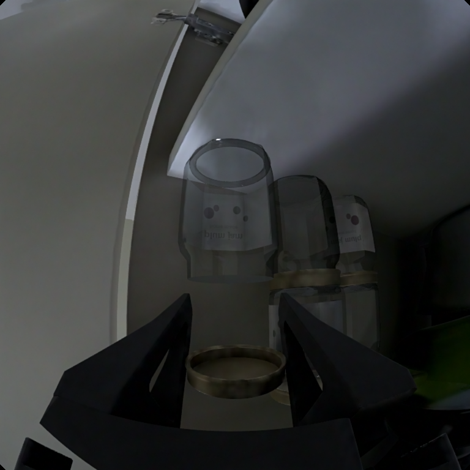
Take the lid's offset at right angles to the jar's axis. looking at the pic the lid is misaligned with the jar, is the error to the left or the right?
to the right
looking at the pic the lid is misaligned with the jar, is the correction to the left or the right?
to the left
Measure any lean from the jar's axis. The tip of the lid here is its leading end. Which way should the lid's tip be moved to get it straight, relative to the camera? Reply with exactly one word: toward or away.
away
